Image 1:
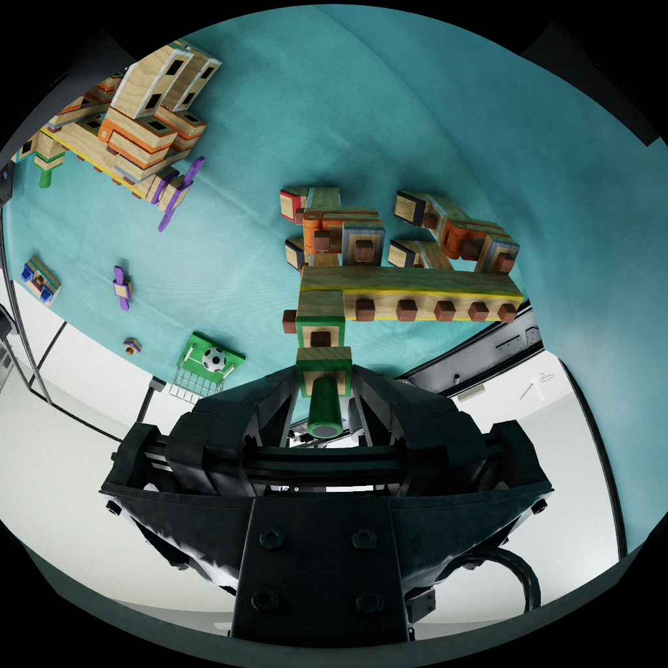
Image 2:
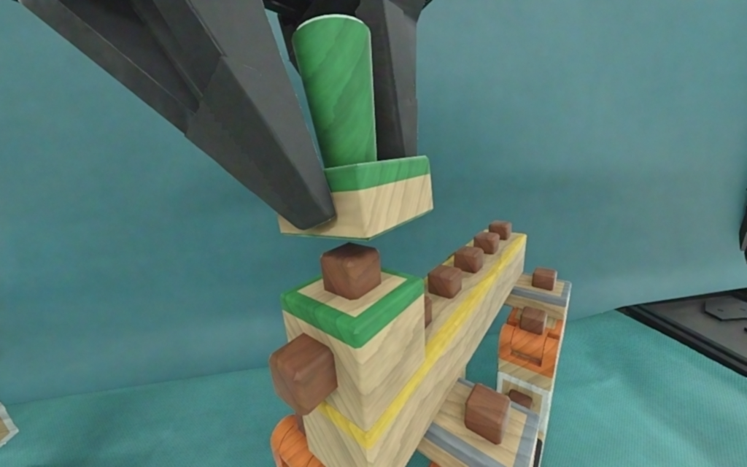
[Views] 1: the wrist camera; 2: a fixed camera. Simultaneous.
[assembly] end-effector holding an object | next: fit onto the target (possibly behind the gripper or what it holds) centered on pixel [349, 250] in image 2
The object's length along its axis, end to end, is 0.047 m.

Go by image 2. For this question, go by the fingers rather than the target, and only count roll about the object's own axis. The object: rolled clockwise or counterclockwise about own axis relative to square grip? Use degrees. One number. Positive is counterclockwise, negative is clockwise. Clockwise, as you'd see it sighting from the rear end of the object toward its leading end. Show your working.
Across its leading end, its midline runs from (321, 222) to (407, 224)
Square in the fingers, that would run from (323, 221) to (406, 224)
So it's rolled about 2° counterclockwise
Answer: +2
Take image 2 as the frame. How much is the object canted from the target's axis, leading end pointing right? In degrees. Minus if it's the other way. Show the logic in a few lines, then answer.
Leading end at (359, 223)
30 mm back along its center line: (342, 109)
If it were straight, that would be at (349, 107)
The difference has a component of 7.2 px left
At about 3.95 px/mm, that's 7.2 / 3.95 = 1.8 mm
Its rear end leans asin(1.8 / 30) = 3° that way, so its leading end points right
Answer: +3
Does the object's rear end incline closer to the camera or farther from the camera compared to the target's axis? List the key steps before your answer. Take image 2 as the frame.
If it were straight, the object would be seen about 75° from end-on
It's seen about 79° from end-on
Its rear end leans 79 - 75 = 4° farther from the camera, so its leading end points closer to the camera
Answer: farther
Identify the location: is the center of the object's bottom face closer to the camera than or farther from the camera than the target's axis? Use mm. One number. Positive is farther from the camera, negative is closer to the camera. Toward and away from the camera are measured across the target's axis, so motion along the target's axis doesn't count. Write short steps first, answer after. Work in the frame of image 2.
Image 2: leading end at (359, 223), target at (349, 250)
Image 1: leading end at (325, 363), target at (320, 351)
Let g be the gap along the axis, d the offset away from image 2's camera, and s the offset to the right in image 2
s ≈ 3.6 mm
In image 2 it looks 7.3 mm out along the axis: 0.94 g + 0.34 d - 0.01 s = 7.3
In image 1 it looks 7.2 mm out along the axis: 0.79 g - 0.45 d + 0.42 s = 7.2
Solving: g = 7.6 mm, d = 0.6 mm
Answer: +0.6
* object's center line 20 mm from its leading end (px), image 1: (325, 389)
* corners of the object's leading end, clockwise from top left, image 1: (297, 346), (350, 344), (349, 377), (303, 379)
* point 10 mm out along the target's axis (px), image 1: (320, 364)
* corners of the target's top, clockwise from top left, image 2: (317, 253), (348, 240), (380, 247), (350, 262)
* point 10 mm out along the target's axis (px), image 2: (345, 216)
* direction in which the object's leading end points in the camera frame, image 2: [0.14, 0.96, 0.24]
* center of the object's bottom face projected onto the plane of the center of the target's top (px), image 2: (361, 248)
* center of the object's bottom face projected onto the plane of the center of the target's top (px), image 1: (325, 353)
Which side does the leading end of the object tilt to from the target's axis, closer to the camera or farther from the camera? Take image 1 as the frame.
farther
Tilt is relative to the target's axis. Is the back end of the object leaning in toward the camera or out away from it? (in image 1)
toward
